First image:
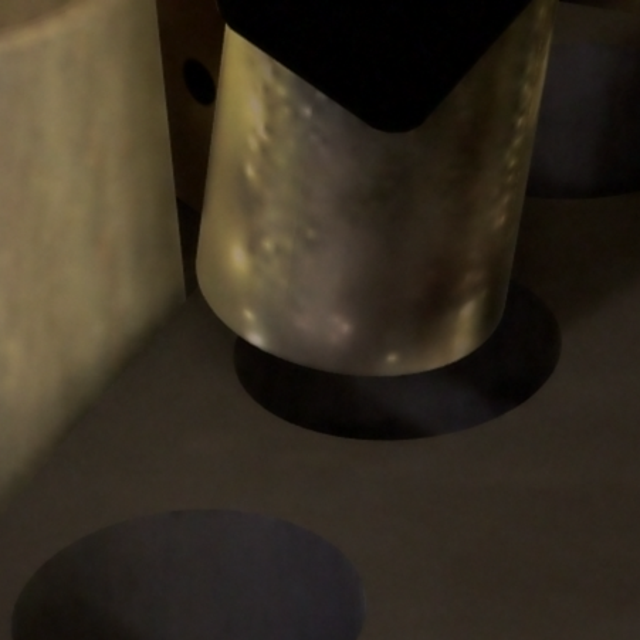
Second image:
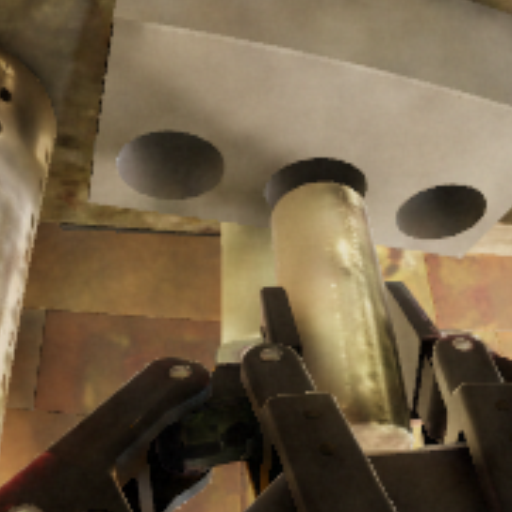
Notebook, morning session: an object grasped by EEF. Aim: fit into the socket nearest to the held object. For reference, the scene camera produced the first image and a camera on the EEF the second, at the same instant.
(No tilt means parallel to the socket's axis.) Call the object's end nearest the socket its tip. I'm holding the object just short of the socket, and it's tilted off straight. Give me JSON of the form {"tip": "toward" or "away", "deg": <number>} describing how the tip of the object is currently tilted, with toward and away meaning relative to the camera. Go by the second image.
{"tip": "away", "deg": 10}
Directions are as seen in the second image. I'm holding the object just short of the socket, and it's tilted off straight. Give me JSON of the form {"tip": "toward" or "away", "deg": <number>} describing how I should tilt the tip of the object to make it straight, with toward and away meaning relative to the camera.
{"tip": "toward", "deg": 10}
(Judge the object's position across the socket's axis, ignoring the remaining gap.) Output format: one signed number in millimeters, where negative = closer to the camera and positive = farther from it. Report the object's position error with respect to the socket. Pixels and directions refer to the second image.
4.1
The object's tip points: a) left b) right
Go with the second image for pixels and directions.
a
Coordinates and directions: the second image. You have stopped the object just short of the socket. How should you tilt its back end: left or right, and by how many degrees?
Left, 3°
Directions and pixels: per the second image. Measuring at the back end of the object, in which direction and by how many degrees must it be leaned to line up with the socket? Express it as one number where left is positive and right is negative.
+3°
